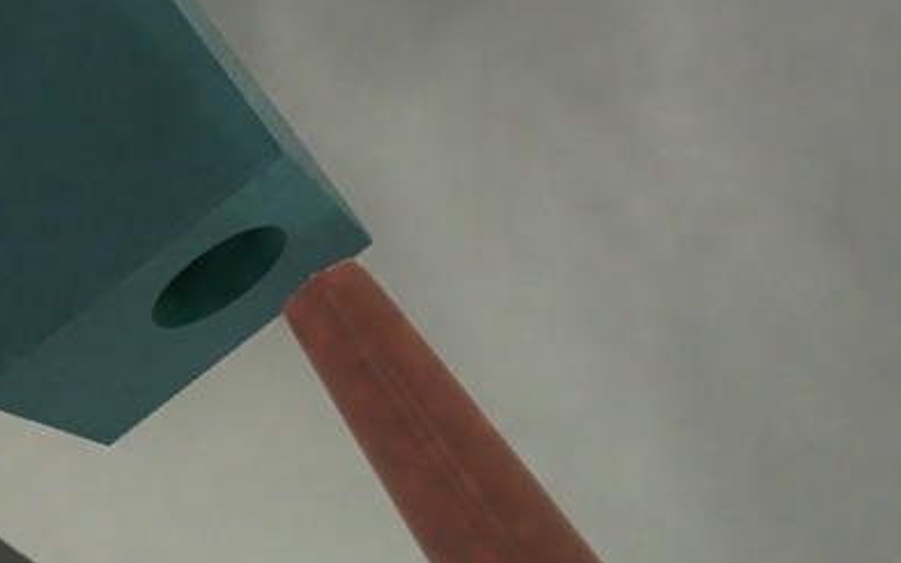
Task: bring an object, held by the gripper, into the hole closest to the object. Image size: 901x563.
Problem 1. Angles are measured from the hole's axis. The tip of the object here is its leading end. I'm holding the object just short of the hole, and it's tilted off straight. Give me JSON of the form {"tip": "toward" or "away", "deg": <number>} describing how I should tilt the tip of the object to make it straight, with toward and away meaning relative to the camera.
{"tip": "away", "deg": 9}
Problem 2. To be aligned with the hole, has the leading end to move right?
no
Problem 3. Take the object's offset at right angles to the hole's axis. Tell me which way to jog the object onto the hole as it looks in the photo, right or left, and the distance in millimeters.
Left, 5 millimeters
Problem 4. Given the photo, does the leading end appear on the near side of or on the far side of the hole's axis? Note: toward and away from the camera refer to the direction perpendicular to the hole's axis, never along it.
near side
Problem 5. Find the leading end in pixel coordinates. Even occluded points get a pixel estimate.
[312, 273]
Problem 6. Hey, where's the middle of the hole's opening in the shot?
[219, 277]
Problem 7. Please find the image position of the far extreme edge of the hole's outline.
[237, 299]
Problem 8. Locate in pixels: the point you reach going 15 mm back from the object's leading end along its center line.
[442, 462]
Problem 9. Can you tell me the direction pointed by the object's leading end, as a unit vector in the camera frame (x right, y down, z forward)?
[-0.56, -0.79, 0.24]
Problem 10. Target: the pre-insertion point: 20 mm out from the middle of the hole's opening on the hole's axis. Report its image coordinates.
[376, 504]
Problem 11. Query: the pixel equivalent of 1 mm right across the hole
13.9
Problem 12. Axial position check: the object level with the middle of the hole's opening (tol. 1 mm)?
no
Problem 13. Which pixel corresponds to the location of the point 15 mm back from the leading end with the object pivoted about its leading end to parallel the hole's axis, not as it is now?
[443, 455]
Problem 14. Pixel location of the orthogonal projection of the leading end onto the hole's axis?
[271, 351]
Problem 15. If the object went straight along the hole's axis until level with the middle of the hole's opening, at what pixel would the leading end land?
[256, 196]
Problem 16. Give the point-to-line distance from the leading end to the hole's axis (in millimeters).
10
